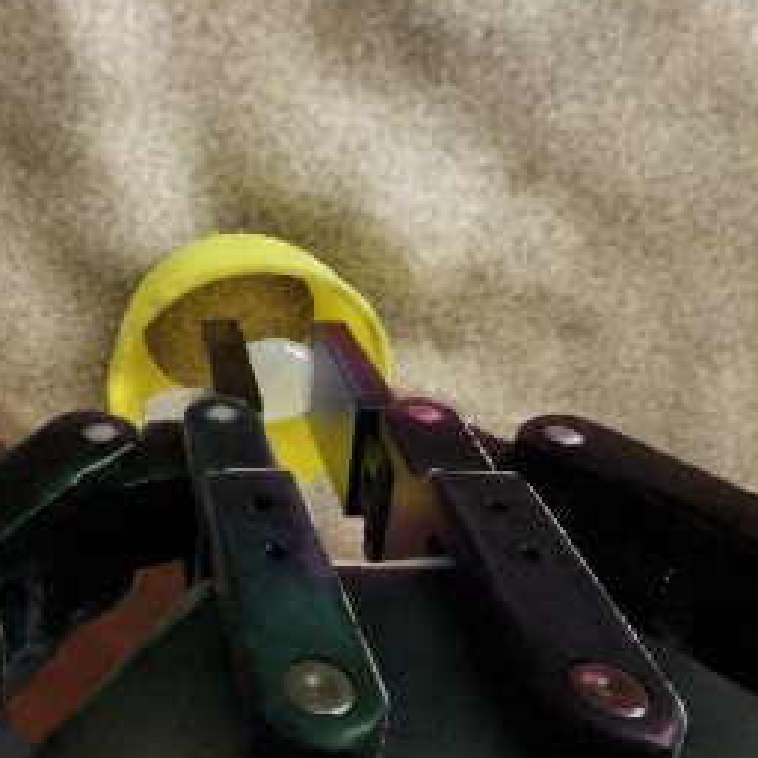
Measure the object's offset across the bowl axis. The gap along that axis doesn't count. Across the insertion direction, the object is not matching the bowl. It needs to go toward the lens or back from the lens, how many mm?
Back from the lens, 5.0 mm.
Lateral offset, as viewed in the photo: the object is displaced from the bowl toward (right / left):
Right
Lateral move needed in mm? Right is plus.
-5.0 mm
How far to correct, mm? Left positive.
5.0 mm
